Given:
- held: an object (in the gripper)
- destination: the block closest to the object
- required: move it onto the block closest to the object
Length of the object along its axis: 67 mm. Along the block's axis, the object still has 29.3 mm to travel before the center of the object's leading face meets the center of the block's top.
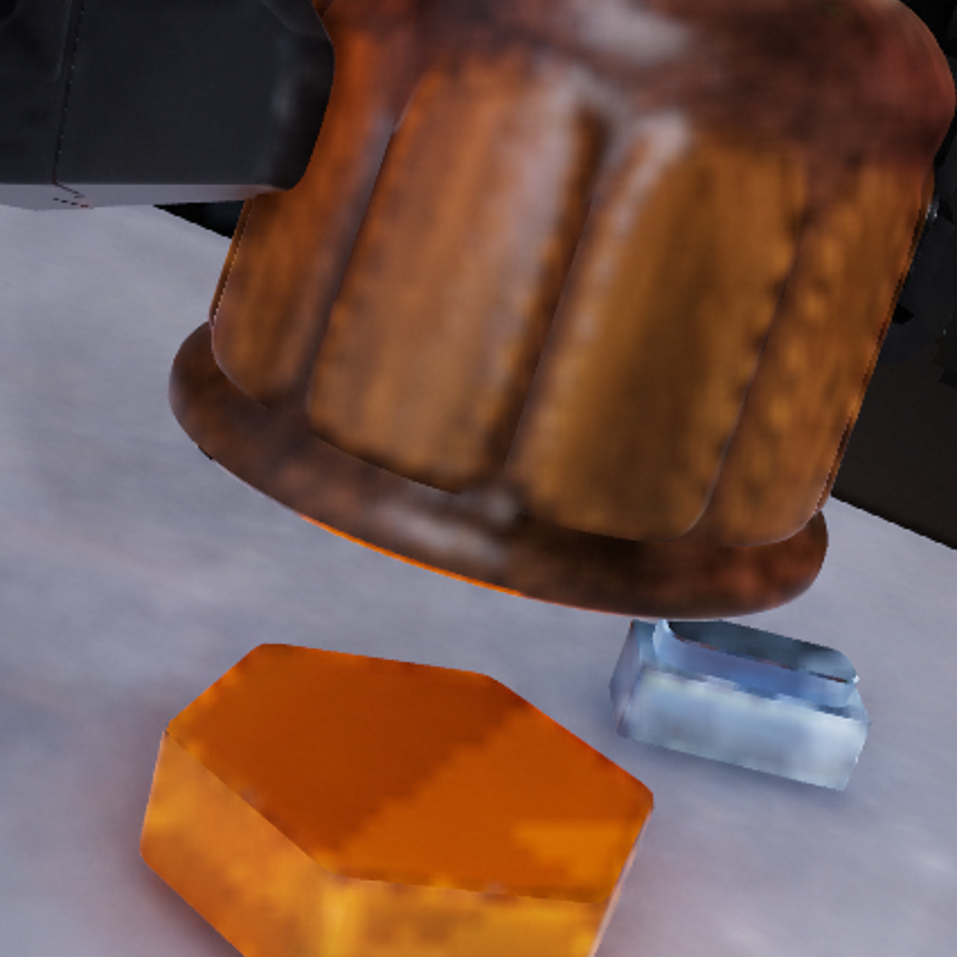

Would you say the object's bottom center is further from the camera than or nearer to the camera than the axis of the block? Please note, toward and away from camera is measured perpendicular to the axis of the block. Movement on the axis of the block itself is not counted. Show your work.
Bottom at (496, 474), block at (420, 759)
Gap along the axis ≈ 29.3 mm
Pushed straight on, it lands at (417, 742)
Its miss has a component of 15.5 px further from the camera
Scale that way ≈ 4.44 px/mm
Offset = 15.5 / 4.44 = 3.5 mm
So: further

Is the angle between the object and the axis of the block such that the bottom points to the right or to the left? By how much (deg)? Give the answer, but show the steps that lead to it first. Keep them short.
Bottom at (496, 474)
30 mm back along its center line: (597, 147)
If it were straight, that would be at (593, 146)
The difference has a component of 4.2 px to the right
At about 11.69 px/mm, that's 4.2 / 11.69 = 0.4 mm
Its upper end leans asin(0.4 / 30) = 1° that way, so its bottom points to the left
So: left, 1 degree

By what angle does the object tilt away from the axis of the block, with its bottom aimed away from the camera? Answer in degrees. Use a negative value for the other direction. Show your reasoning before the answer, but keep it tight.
If it were straight, the object would be seen about 72° from end-on
It's seen about 72° from end-on
Its upper end leans 72 - 72 = 0°
So: 0

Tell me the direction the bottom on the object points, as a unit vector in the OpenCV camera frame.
[-0.26, 0.82, 0.50]

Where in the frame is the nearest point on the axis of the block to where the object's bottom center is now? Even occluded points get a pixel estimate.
(501, 488)
